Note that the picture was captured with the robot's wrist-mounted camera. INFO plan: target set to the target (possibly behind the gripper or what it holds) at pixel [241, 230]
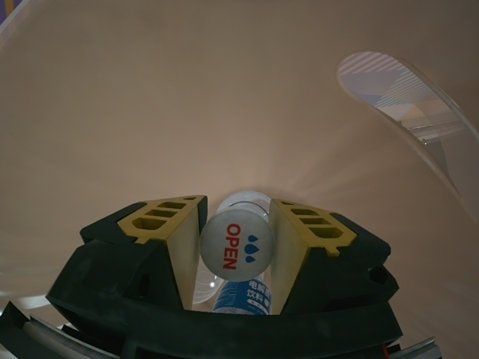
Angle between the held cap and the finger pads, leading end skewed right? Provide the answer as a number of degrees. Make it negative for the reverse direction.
-1.0
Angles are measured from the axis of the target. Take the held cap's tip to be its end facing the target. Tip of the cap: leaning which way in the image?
Left
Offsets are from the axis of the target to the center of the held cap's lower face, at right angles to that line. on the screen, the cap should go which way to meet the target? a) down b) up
b
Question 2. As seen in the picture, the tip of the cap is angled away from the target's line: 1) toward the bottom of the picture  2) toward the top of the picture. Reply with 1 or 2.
2
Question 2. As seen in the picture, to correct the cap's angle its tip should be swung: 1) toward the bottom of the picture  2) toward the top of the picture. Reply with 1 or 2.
1
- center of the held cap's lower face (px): (237, 240)
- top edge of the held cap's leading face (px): (237, 205)
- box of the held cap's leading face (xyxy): [202, 206, 271, 271]
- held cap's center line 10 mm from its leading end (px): (237, 245)
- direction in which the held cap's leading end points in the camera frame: [-0.03, 0.04, 1.00]
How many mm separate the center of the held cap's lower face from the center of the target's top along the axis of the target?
Can't tell exactly from nearly end-on: probably 7 to 20 mm. A side view would help.
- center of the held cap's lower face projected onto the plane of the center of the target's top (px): (240, 236)
